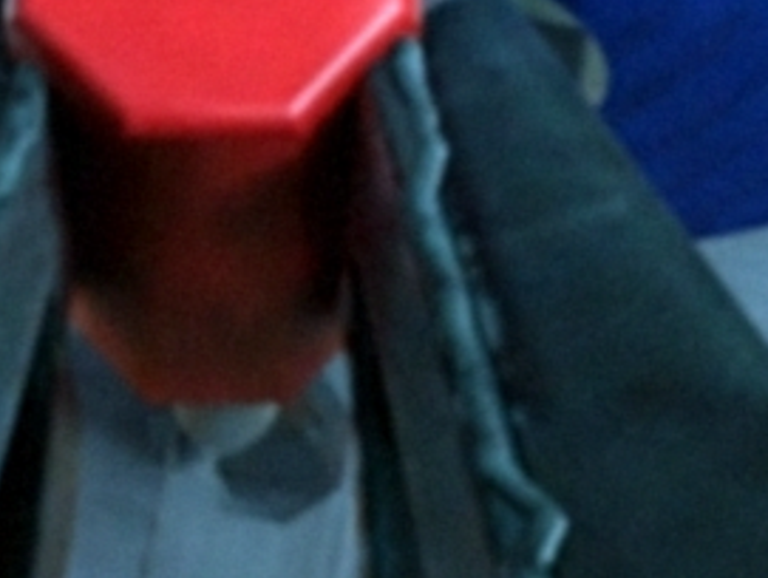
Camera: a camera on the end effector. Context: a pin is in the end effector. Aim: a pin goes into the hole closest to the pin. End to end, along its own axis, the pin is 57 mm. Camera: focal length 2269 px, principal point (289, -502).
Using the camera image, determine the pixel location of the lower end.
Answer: (226, 432)
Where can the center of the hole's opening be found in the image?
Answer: (270, 435)
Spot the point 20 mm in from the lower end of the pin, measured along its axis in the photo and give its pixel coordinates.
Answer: (223, 301)
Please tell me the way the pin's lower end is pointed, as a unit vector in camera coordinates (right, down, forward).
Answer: [-0.01, 0.64, 0.77]
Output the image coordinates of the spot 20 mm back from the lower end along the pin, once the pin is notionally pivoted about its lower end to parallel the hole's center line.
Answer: (219, 315)
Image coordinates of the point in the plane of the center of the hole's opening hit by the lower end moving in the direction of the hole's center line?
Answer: (226, 442)
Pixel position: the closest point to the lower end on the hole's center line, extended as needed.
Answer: (270, 424)
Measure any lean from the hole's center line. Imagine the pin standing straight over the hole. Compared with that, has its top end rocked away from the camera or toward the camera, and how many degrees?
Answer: Away from the camera, 1.9 degrees.
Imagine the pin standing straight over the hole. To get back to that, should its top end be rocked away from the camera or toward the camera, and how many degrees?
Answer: Toward the camera, 1.9 degrees.
